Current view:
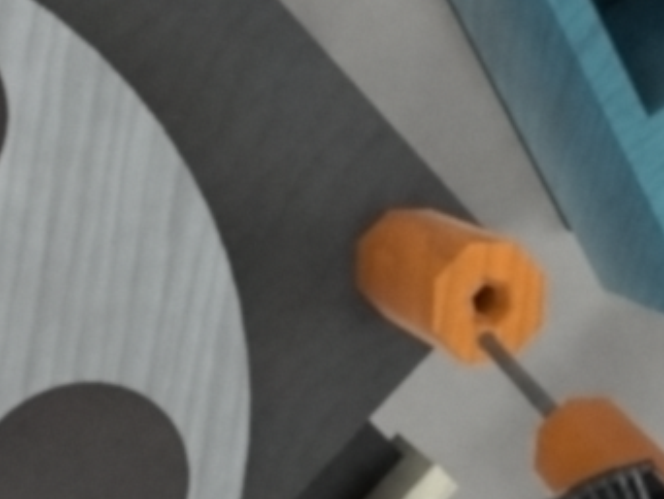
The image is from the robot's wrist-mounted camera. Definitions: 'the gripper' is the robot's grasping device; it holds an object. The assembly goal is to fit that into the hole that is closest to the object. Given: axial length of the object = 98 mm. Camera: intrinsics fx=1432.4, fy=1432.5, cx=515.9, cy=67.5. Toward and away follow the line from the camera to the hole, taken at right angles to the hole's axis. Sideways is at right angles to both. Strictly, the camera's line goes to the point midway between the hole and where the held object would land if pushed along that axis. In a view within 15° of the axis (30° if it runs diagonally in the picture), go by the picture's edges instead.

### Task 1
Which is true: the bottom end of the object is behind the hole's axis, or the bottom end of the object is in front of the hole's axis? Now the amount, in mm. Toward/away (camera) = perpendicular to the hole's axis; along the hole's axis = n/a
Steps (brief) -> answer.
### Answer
Leading end at [484, 338], hole at [490, 302]
Gap along the axis ≈ 14.5 mm
Pushed straight in, it lands at [453, 320]
Its miss has a component of 25.4 px toward the viewer
Scale that way ≈ 5.04 px/mm
Offset = 25.4 / 5.04 = 5.0 mm
=> 5.0 mm in front
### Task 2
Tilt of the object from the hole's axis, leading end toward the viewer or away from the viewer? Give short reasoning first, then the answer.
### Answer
Leading end at [484, 338]
50 mm back along its center line: [586, 450]
If it were straight, that would be at [625, 415]
The difference has a component of 18.6 px toward the viewer
At about 6.28 px/mm, that's 18.6 / 6.28 = 3.0 mm
Its back end leans asin(3.0 / 50) = 3° that way, so its leading end points away from the viewer
=> Away
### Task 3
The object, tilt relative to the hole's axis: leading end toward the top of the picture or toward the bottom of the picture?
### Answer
Up
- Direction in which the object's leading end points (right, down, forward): [-0.30, -0.13, 0.95]
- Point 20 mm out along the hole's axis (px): [537, 325]
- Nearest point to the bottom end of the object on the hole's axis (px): [523, 318]
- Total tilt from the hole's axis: 8 deg
